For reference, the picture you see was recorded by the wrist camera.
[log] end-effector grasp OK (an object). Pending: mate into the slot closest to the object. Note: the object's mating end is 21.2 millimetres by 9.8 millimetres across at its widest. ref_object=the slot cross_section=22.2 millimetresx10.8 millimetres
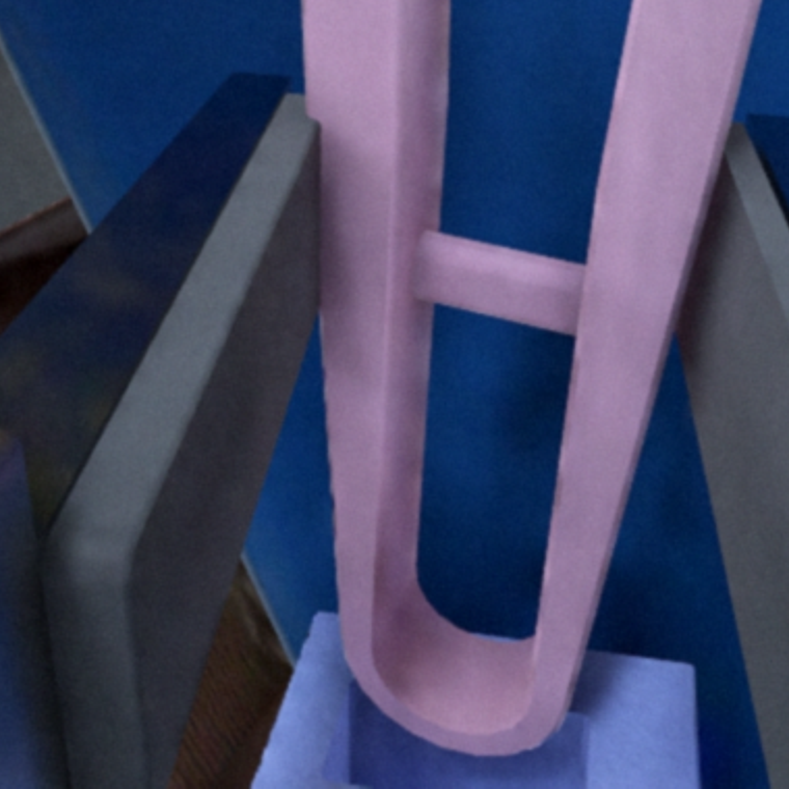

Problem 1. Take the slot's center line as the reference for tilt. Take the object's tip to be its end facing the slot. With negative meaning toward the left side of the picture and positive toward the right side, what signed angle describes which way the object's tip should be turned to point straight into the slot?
+2°
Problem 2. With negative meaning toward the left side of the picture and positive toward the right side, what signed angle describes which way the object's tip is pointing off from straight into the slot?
-2°
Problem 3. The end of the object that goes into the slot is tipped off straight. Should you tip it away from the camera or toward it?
toward
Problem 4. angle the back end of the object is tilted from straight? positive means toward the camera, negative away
+5°
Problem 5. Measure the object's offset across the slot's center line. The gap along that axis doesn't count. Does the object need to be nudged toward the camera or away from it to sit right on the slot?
Toward it
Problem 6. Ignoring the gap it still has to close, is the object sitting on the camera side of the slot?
No
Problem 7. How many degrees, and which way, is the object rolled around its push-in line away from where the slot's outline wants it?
9° clockwise.
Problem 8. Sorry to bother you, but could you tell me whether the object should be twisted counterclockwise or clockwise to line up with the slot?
Counterclockwise
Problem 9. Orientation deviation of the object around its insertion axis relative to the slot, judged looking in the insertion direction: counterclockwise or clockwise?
clockwise
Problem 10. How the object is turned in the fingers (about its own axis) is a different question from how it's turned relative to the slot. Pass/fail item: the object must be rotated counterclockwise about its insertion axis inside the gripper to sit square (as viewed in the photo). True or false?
True
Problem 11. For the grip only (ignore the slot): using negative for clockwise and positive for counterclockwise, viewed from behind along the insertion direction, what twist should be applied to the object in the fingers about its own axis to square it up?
15°
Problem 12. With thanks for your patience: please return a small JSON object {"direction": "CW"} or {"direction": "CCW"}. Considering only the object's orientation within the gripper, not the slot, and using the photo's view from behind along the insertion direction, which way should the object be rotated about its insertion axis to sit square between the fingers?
{"direction": "CCW"}
